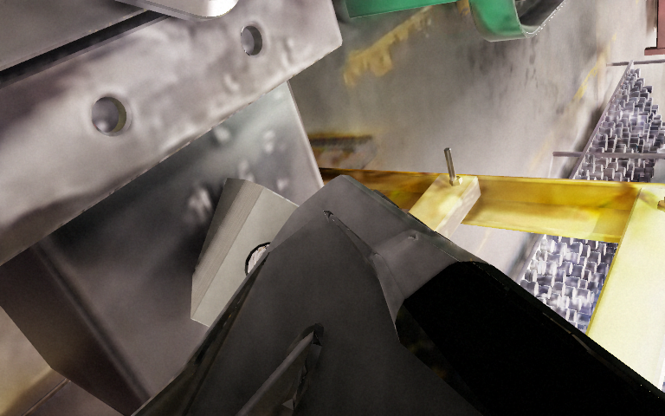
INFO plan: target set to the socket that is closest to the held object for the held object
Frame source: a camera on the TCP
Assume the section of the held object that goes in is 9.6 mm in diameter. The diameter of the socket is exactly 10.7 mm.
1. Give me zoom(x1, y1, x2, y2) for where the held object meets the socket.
zoom(220, 240, 320, 340)
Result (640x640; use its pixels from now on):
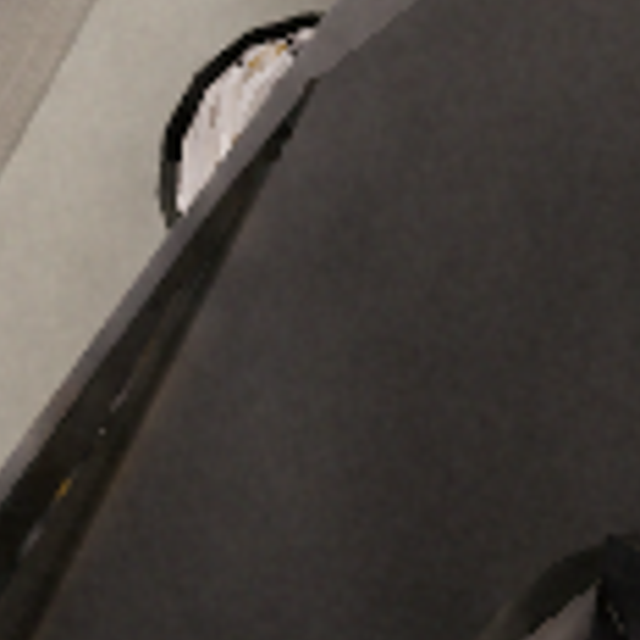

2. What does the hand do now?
Swing the held object's back end 9° left and 11° down in the image, pivoting on its leading end. Then push it straight in.

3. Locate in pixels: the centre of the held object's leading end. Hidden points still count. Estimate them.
(317, 180)

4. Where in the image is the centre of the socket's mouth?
(320, 174)

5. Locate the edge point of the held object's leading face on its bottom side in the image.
(327, 332)

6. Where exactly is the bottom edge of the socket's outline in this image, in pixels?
(322, 335)

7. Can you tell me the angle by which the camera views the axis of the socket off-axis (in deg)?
14°

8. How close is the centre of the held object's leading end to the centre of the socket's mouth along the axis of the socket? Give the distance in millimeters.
Hard to tell when looking along the axis: roughly 0 to 8 mm. A look from the side would help.

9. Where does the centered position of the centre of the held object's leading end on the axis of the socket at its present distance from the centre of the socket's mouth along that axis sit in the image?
(330, 188)

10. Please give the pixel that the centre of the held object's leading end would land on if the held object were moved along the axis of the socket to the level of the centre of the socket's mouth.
(307, 165)

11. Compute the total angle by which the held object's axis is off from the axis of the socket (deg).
14°
